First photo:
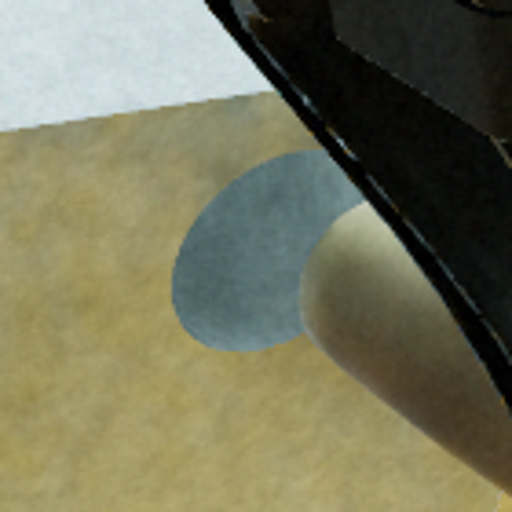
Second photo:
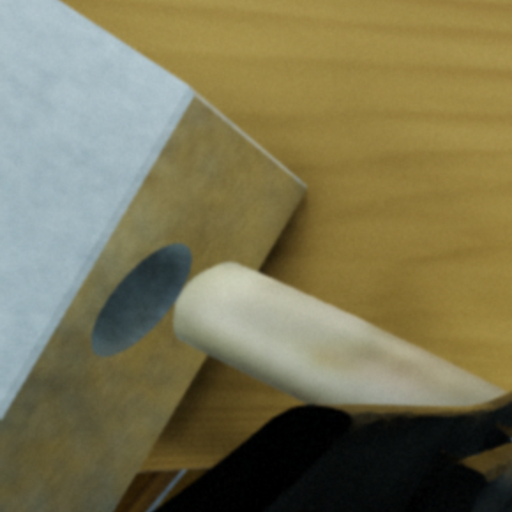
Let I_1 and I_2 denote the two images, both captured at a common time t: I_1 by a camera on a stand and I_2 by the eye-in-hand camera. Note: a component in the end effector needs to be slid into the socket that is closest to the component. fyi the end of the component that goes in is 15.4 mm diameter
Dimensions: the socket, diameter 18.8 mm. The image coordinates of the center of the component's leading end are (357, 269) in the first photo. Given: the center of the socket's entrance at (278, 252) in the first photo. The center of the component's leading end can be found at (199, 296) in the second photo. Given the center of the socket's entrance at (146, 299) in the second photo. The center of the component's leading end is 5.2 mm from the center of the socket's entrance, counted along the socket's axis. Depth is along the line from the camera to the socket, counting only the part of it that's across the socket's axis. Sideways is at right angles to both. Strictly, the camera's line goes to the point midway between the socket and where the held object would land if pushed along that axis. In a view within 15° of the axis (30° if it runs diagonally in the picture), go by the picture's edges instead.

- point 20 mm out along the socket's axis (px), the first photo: (406, 398)
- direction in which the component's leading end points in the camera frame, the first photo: [-0.54, -0.38, 0.75]
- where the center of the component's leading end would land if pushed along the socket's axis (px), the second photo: (156, 276)
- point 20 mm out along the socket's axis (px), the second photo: (294, 364)

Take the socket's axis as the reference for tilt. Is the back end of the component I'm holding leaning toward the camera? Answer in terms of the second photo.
Yes.
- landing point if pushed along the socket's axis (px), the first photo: (324, 232)
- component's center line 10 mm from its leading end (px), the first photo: (430, 318)

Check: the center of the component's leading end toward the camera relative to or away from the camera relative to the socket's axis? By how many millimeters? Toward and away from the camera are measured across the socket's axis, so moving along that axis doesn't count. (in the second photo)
toward, 2.1 mm
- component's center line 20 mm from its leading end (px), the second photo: (333, 360)

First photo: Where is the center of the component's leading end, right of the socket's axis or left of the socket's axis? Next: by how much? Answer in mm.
right, 3.7 mm
